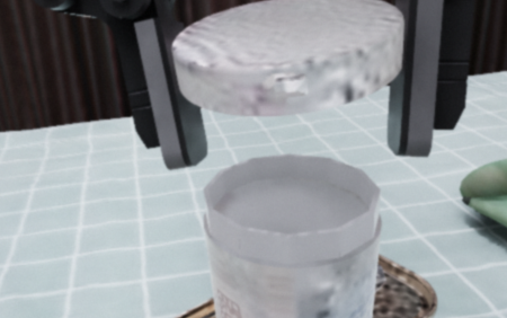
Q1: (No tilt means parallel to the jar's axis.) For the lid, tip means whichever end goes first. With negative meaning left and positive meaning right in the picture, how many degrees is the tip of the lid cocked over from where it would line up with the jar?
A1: 4°

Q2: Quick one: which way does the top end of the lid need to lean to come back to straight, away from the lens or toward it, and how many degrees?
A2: Away from the lens, 7°

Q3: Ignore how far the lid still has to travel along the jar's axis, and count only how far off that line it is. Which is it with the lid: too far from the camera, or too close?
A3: Too close to the camera, 2.5 mm.

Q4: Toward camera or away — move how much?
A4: 2.5 mm away from the camera.

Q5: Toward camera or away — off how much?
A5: 2.5 mm toward the camera.
